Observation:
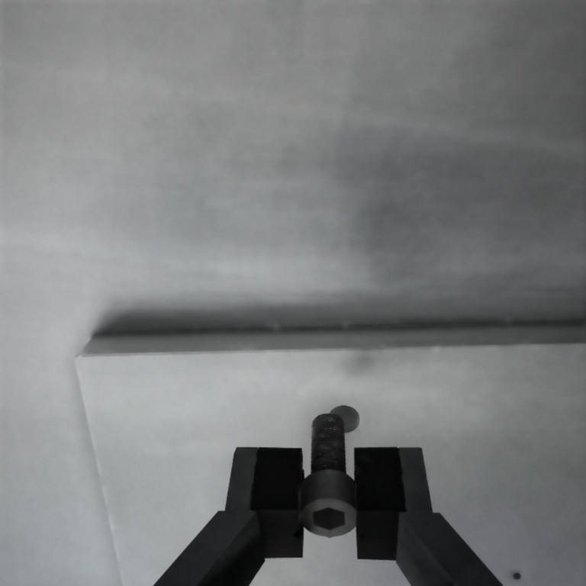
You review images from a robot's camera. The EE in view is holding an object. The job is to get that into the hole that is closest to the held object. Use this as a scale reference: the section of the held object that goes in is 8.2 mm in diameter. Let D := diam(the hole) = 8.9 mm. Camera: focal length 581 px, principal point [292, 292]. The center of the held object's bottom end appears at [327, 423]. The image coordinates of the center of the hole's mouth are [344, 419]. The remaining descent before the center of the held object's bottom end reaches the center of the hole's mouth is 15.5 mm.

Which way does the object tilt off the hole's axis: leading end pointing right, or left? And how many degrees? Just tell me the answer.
1 degree left

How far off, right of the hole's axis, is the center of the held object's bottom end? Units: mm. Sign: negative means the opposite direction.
-4.4

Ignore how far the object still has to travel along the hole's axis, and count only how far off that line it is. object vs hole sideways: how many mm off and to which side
4.4 mm, left

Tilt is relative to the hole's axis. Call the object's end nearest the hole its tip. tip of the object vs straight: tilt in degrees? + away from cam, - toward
-10°

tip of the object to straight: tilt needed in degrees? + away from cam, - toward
+10°

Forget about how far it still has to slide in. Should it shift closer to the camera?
No

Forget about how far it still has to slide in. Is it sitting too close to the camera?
Yes

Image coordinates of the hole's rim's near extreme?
[343, 405]

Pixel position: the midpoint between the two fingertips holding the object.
[328, 459]

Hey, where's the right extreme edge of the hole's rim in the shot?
[360, 419]

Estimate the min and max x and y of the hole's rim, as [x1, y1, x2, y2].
[328, 405, 359, 432]

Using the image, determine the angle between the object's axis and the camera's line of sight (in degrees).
44

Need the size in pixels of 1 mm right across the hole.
3.5

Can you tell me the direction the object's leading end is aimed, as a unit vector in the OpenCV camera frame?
[0.04, -0.52, 0.85]

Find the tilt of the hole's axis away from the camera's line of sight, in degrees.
34

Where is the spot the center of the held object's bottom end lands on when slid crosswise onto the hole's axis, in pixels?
[345, 453]

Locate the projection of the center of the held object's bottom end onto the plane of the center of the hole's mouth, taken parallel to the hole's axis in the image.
[328, 391]
